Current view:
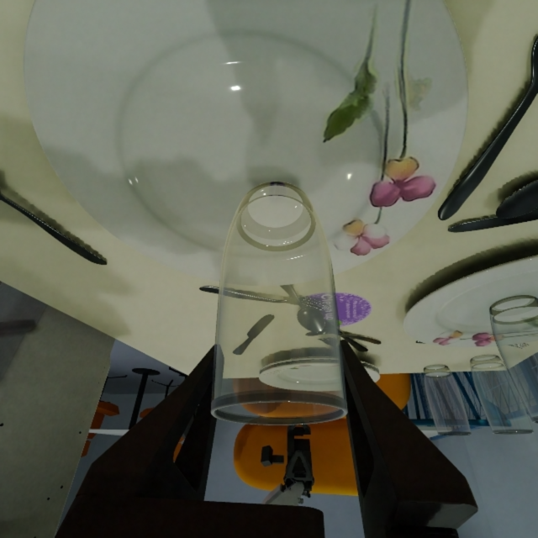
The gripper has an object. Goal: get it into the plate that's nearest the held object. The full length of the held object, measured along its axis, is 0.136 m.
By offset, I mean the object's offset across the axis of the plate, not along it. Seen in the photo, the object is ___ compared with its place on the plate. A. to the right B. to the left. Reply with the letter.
A
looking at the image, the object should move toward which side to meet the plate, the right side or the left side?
the left side
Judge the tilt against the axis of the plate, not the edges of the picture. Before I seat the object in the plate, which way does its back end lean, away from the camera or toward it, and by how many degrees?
Toward the camera, by 3 degrees.
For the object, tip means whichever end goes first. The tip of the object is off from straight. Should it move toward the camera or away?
toward
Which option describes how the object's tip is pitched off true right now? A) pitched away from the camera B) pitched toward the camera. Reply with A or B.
A
